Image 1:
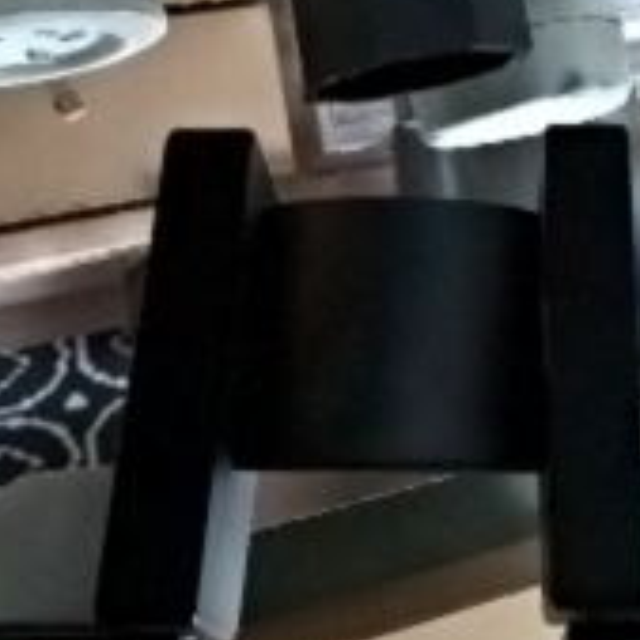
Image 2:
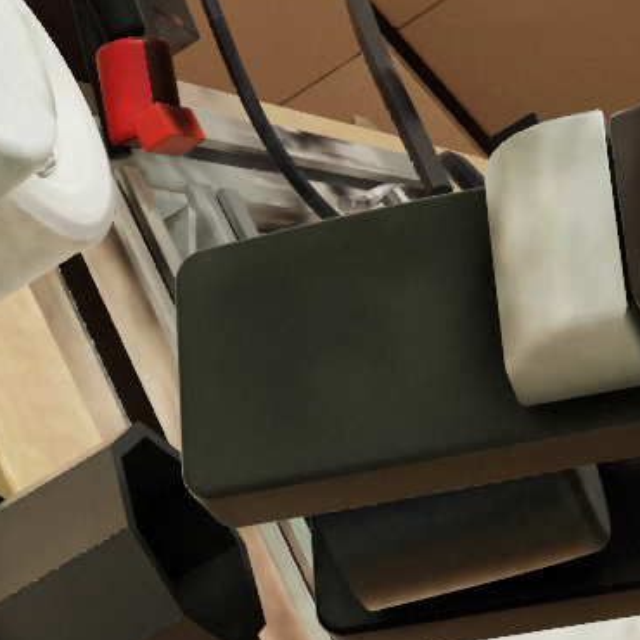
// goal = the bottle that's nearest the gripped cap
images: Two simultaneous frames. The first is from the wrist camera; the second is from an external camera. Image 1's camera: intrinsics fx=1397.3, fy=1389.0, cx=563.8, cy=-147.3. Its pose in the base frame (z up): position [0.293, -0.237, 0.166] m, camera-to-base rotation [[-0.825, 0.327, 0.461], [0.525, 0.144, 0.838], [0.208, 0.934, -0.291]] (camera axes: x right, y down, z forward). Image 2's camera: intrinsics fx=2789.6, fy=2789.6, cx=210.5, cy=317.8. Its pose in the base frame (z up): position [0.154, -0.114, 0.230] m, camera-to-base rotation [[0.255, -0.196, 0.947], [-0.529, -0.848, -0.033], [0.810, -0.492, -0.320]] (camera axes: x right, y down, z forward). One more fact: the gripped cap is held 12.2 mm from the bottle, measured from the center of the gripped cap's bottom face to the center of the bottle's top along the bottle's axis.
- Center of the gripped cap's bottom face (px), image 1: [405, 221]
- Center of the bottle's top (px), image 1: [415, 76]
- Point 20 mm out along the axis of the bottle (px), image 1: [456, 304]
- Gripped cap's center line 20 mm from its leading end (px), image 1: [393, 468]
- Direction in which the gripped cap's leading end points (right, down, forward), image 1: [0.01, -0.92, 0.40]
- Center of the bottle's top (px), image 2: [189, 535]
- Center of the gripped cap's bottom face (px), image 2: [324, 461]
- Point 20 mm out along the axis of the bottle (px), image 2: [391, 419]
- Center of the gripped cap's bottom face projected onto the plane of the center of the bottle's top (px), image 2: [204, 530]
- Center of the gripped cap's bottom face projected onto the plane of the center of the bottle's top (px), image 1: [382, 85]

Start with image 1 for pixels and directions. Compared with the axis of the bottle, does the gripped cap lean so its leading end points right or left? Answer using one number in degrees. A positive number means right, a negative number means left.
13

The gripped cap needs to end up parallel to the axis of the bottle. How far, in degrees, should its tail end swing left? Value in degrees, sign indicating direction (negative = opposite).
-13

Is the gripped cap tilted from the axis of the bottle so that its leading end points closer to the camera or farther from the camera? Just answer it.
Farther

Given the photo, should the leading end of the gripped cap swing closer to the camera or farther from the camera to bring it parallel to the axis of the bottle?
Closer

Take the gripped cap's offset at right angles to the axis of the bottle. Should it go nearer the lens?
Yes

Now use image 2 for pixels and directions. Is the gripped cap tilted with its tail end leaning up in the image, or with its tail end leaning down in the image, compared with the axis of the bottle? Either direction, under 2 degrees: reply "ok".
Down
